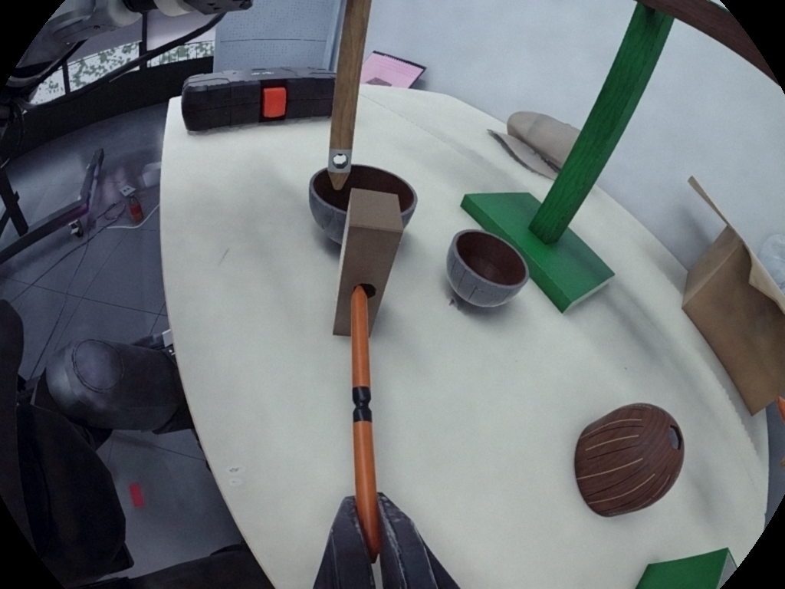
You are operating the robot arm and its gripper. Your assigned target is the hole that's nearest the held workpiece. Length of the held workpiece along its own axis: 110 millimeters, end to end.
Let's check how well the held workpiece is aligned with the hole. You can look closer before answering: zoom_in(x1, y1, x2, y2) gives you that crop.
zoom_in(310, 240, 410, 340)
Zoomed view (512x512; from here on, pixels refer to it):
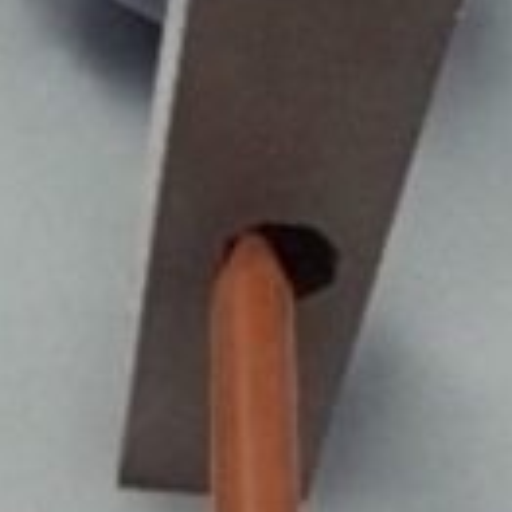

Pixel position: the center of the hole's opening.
[280, 263]

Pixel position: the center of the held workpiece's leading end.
[251, 243]

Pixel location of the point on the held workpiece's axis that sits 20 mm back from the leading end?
[254, 433]

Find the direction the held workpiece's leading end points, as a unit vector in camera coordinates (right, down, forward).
[-0.08, -0.77, 0.63]

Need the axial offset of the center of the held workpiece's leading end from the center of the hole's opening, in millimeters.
3 mm

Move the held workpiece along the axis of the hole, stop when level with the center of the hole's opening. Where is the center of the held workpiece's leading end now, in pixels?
[252, 221]

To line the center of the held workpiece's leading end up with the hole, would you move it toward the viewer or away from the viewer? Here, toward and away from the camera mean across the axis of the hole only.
away

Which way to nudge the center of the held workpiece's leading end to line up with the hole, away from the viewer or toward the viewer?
away

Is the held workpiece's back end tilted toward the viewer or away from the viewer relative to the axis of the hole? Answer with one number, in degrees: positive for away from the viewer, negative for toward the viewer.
1
